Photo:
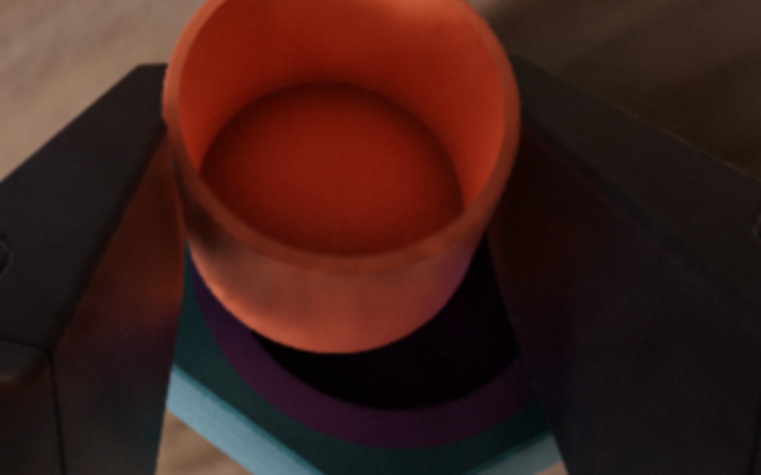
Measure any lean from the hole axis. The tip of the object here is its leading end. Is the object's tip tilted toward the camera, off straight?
No.
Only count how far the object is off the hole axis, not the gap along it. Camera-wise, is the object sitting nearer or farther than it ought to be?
farther
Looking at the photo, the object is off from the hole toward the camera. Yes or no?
No
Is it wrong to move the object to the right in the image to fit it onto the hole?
No
